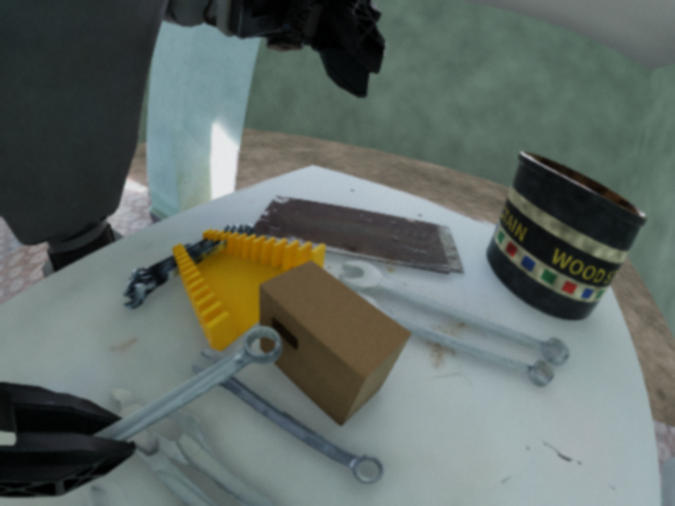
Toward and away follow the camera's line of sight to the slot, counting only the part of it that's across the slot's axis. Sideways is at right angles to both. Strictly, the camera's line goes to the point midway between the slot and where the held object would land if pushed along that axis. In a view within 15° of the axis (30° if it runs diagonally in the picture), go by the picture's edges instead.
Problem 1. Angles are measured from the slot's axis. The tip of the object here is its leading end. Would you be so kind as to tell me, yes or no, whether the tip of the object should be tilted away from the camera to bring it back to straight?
Yes

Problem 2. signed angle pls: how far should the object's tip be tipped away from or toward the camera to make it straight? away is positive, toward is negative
+8°
